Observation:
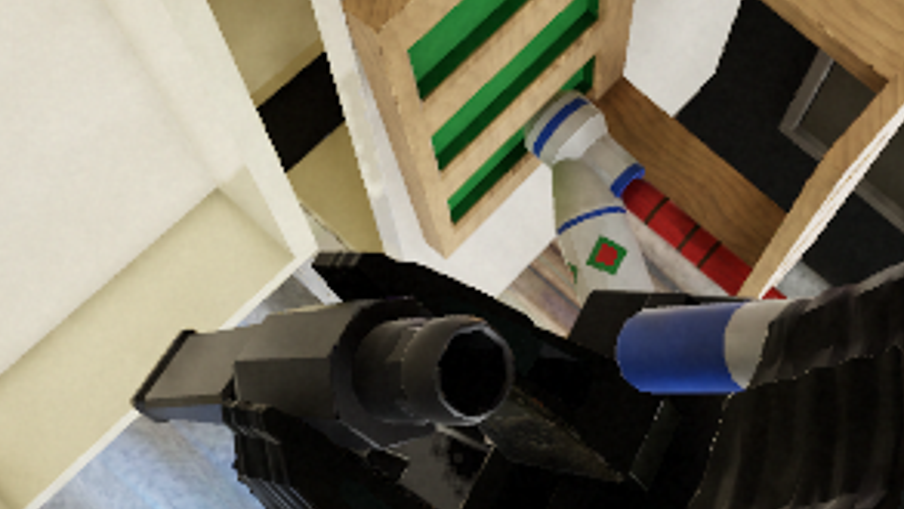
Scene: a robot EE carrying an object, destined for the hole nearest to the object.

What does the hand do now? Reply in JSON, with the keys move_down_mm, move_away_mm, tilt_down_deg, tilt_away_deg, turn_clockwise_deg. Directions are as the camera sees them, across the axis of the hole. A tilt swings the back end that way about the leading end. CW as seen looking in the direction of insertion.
{"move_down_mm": 1.6, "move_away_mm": 2.0, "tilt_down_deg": 0, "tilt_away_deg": 1, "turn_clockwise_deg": 0}
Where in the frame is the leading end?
x=643, y=350
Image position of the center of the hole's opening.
x=475, y=369
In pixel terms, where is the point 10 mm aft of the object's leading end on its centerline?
x=707, y=348
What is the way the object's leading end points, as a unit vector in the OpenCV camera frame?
[-0.68, 0.14, 0.72]
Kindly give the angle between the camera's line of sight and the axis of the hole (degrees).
34
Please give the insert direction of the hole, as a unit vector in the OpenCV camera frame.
[-0.70, 0.14, 0.70]
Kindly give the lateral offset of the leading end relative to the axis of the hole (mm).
2.6
